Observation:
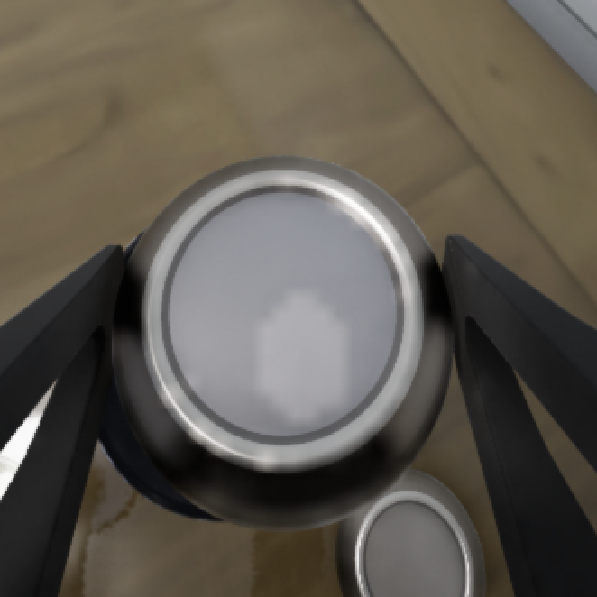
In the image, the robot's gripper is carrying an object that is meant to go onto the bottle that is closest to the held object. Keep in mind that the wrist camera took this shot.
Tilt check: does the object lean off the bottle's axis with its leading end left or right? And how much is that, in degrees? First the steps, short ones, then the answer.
Leading end at [283, 314]
10 mm back along its center line: [282, 301]
If it were straight, that would be at [282, 307]
The difference has a component of 0.2 px right
At about 5.52 px/mm, that's 0.2 / 5.52 = 0.0 mm
Its tail end leans asin(0.0 / 10) = 0° that way
So: 0°

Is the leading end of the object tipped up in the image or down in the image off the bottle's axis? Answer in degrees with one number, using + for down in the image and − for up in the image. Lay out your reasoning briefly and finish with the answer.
Leading end at [283, 314]
10 mm back along its center line: [282, 301]
If it were straight, that would be at [282, 307]
The difference has a component of 6.5 px up in the image
At about 6.01 px/mm, that's 6.5 / 6.01 = 1.1 mm
Its tail end leans asin(1.1 / 10) = 6° that way, so its leading end points down in the image
So: 6

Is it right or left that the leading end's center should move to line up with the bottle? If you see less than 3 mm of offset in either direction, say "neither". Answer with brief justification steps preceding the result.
Leading end at [283, 314], bottle at [229, 334]
Gap along the axis ≈ 7.0 mm
Pushed straight on, it lands at [283, 319]
Its miss has a component of 53.8 px right
Scale that way ≈ 4.85 px/mm
Offset = 53.8 / 4.85 = 11.1 mm
So: Left

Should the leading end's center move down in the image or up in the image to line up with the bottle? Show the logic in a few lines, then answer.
Leading end at [283, 314], bottle at [229, 334]
Gap along the axis ≈ 7.0 mm
Pushed straight on, it lands at [283, 319]
Its miss has a component of 15.0 px up in the image
Scale that way ≈ 5.39 px/mm
Offset = 15.0 / 5.39 = 2.8 mm
So: Down

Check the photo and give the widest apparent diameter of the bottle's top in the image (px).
332 px

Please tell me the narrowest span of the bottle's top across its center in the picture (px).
287 px

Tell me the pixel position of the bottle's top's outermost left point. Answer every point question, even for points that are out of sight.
[83, 334]

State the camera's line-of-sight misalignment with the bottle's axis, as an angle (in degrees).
8°

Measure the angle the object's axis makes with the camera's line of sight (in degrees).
13°
